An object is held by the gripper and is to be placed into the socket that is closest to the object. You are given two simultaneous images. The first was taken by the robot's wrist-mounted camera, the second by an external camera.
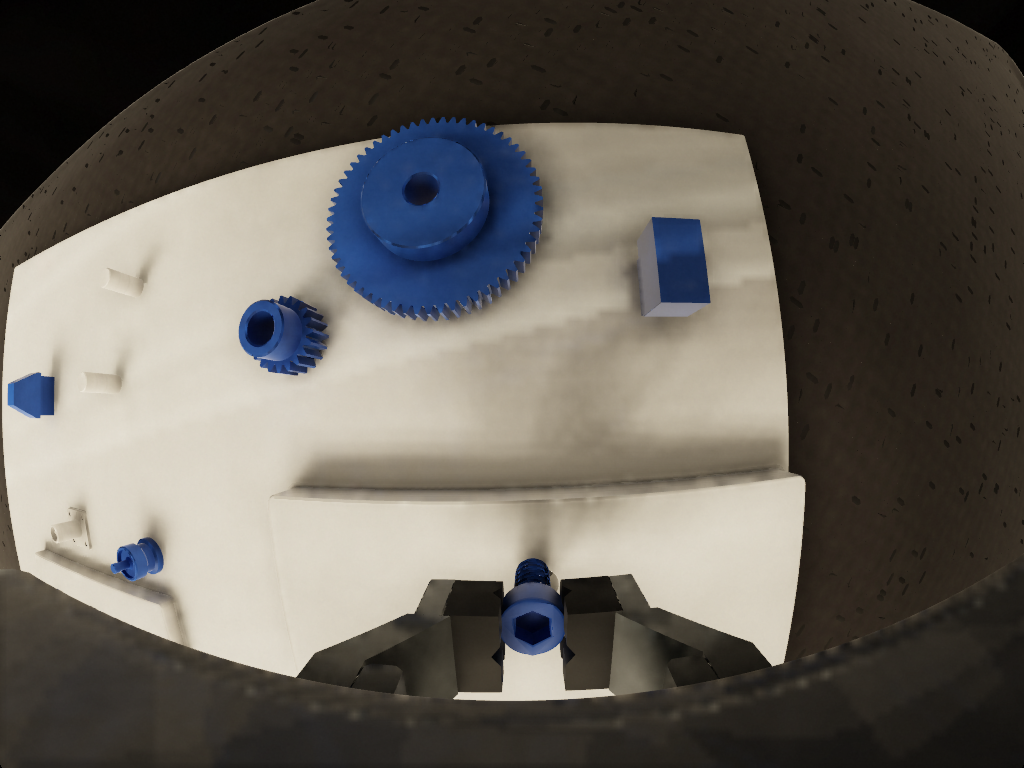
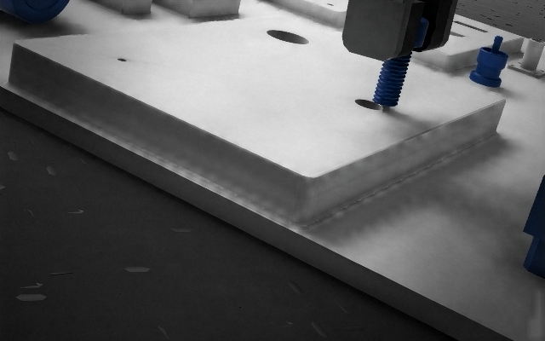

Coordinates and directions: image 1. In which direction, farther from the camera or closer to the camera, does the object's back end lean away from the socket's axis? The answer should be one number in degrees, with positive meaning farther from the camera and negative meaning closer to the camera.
1

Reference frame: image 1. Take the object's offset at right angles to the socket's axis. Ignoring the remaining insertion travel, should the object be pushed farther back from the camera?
Yes.
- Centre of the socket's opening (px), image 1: (540, 584)
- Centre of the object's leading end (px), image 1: (532, 572)
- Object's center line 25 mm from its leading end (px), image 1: (532, 619)
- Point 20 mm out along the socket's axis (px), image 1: (542, 620)
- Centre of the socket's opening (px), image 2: (369, 104)
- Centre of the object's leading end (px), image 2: (384, 102)
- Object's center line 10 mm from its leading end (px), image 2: (393, 72)
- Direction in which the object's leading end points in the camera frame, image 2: [-0.22, 0.91, 0.35]
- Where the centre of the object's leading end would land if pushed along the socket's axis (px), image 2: (383, 108)
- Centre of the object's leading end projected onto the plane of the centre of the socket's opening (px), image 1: (532, 570)
